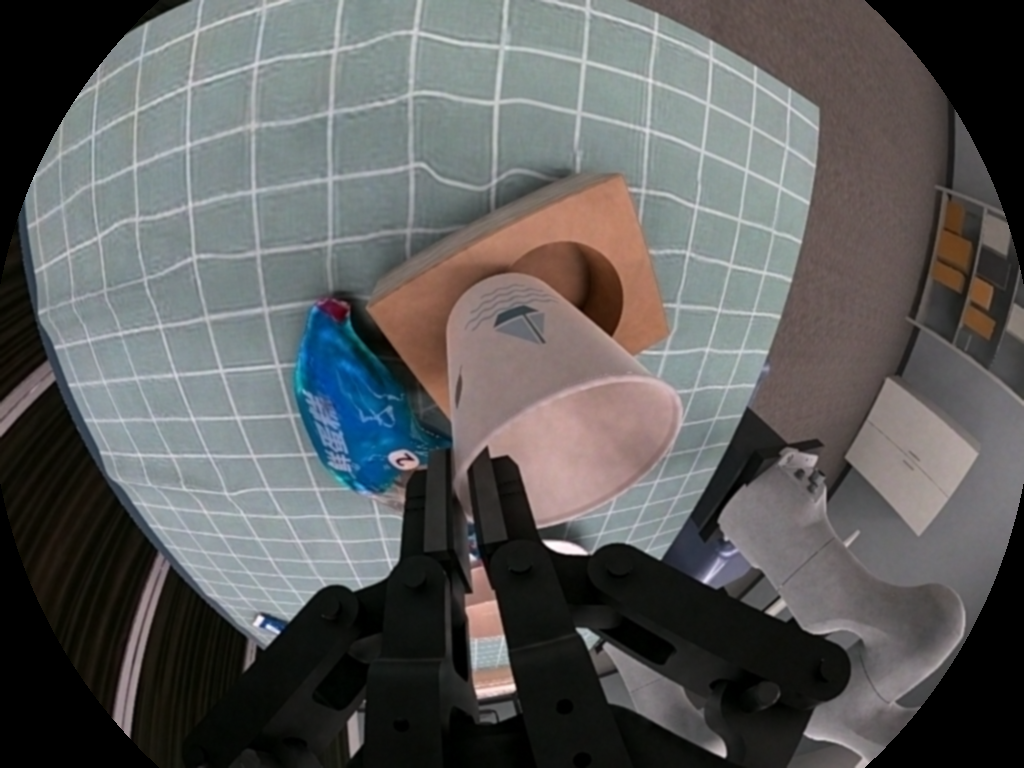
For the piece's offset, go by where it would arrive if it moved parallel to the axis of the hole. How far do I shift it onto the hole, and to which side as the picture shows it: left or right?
29 mm to the right
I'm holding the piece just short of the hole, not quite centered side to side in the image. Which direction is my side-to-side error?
Leftward.
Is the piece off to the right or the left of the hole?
It's off to the left.
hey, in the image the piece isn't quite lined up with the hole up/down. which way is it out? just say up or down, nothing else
down
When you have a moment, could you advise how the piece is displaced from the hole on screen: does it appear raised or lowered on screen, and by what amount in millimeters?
Lowered, 2 mm
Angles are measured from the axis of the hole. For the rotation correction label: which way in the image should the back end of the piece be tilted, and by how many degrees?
Left, 4°
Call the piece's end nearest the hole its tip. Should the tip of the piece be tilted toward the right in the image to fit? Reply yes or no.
yes
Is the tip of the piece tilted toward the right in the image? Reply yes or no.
no
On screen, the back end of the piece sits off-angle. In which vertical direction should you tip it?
Up
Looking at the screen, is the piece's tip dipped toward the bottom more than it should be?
No
